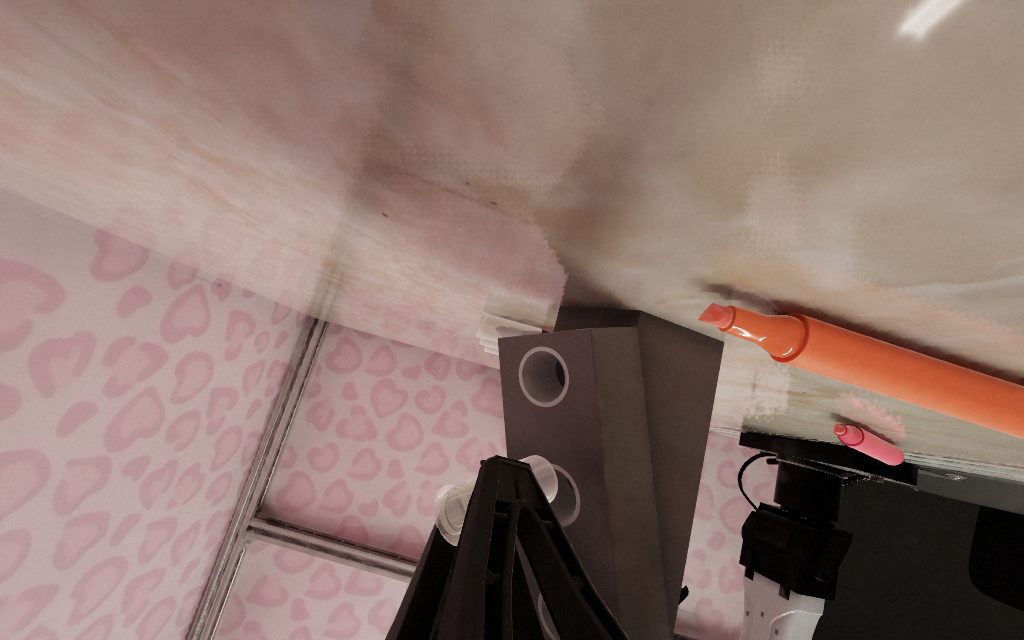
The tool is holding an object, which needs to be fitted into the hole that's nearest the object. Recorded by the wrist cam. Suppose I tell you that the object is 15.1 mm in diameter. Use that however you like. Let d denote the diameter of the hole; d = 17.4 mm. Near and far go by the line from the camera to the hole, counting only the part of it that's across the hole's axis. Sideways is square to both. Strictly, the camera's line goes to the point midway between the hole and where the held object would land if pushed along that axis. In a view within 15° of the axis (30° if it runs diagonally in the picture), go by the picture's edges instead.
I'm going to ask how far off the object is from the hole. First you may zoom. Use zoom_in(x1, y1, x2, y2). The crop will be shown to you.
zoom_in(410, 390, 590, 570)
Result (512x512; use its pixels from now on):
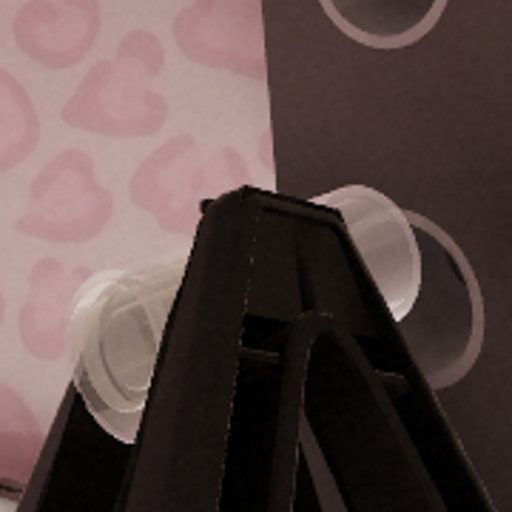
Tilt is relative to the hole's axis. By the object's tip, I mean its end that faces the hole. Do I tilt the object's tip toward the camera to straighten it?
No.
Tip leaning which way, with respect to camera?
Toward the camera.
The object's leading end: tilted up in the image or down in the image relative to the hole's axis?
Down
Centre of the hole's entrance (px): (406, 297)
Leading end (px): (366, 254)
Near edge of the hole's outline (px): (459, 268)
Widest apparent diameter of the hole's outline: 162 px
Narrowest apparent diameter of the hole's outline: 116 px
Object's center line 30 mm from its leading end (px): (168, 333)
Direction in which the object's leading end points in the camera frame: [0.67, 0.04, 0.74]
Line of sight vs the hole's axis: 39°
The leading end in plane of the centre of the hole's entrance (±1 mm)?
No
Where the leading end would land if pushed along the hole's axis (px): (396, 238)
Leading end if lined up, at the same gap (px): (377, 315)
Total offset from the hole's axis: 6.7 mm
